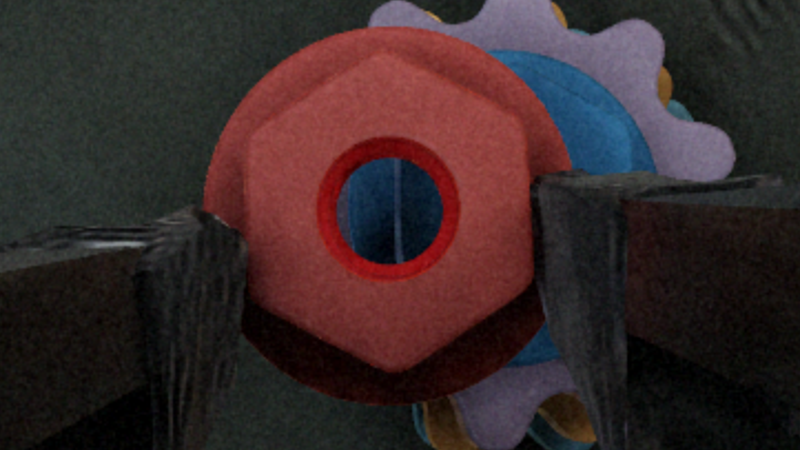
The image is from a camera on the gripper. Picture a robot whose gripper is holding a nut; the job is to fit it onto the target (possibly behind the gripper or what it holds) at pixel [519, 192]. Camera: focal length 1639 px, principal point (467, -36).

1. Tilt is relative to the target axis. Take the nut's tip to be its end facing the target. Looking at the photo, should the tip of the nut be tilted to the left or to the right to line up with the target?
To the left.

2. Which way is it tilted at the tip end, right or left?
right

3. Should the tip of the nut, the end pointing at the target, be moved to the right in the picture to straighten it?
No

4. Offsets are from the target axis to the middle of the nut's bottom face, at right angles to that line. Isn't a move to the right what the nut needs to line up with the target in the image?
Yes

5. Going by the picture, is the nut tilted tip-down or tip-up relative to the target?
tip-up

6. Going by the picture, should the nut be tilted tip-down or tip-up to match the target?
tip-down

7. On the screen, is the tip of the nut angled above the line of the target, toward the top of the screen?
Yes

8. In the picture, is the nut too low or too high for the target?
It's too low in the picture.

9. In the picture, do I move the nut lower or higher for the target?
Move it higher in the picture.

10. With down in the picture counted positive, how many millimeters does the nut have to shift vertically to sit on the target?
-3.5 mm
